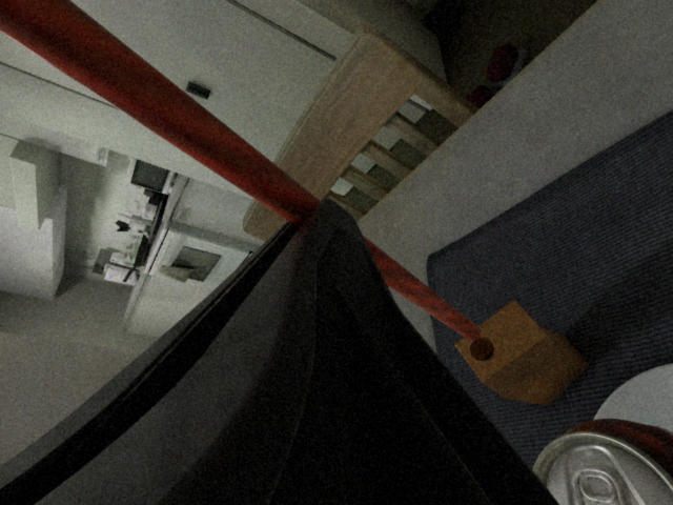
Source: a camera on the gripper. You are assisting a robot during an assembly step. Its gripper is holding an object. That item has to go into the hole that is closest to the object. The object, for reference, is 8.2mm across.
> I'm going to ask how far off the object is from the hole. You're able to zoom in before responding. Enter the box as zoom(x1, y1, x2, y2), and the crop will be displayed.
zoom(430, 280, 540, 390)
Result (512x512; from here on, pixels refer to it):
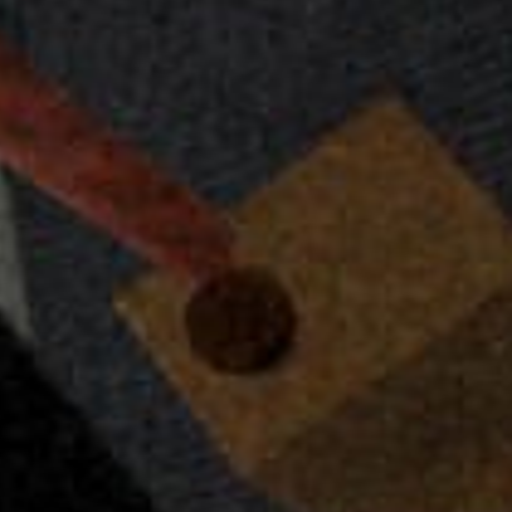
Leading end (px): (196, 244)
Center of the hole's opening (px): (239, 321)
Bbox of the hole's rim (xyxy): [184, 267, 296, 376]
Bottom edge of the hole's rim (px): (249, 375)
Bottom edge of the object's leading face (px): (204, 281)
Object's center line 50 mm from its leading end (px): (52, 139)
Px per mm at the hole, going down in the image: 7.8
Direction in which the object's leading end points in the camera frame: [0.53, 0.35, 0.78]
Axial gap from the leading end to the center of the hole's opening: 37.2 mm
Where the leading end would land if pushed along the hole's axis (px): (285, 330)
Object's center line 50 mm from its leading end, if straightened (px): (33, 89)

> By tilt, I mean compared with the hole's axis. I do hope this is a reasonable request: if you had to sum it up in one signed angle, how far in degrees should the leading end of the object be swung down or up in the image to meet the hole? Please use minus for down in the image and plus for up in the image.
-6.0°

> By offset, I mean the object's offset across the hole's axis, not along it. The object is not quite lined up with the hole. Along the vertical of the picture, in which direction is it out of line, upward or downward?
Downward

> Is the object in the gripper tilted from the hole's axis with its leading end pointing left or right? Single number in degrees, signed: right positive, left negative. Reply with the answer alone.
-1.1

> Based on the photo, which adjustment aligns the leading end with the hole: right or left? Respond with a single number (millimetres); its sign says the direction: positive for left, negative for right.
5.5

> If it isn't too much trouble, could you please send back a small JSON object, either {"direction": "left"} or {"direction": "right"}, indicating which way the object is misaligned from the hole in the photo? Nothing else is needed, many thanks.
{"direction": "right"}
